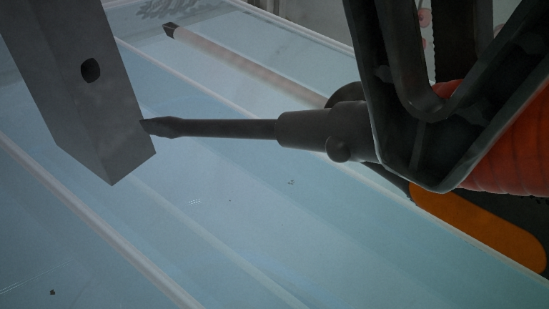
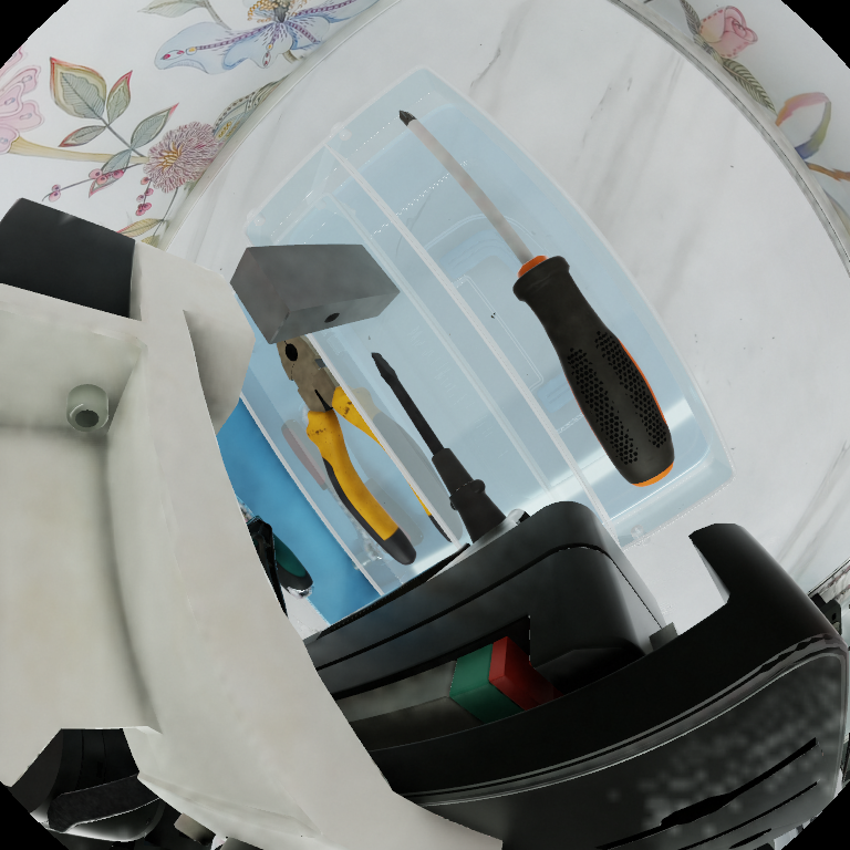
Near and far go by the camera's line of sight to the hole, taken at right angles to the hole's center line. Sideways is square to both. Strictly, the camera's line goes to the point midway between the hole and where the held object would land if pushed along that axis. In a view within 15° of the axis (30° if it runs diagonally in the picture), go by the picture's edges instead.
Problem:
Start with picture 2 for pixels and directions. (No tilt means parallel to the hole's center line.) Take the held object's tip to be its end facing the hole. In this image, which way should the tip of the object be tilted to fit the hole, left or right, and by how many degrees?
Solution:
Left, 3 degrees
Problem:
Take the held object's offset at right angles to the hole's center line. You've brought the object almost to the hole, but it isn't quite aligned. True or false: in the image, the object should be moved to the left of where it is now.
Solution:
True
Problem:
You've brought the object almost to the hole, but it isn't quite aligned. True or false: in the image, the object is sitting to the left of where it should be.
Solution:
False
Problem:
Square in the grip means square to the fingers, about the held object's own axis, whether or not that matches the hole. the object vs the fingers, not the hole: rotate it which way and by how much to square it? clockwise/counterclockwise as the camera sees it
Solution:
clockwise, 19°
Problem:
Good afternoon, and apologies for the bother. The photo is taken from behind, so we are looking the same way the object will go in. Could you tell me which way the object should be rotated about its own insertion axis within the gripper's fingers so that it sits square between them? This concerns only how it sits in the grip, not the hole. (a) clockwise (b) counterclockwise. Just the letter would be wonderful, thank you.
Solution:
a
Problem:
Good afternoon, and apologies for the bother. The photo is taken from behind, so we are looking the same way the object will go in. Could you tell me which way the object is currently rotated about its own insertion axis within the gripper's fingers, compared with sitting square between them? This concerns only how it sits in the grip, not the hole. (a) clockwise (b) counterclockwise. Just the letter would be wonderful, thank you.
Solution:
b
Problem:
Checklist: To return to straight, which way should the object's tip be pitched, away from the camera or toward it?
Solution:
The tip should be pitched 22° toward the camera.
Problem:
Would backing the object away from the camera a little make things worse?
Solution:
Yes
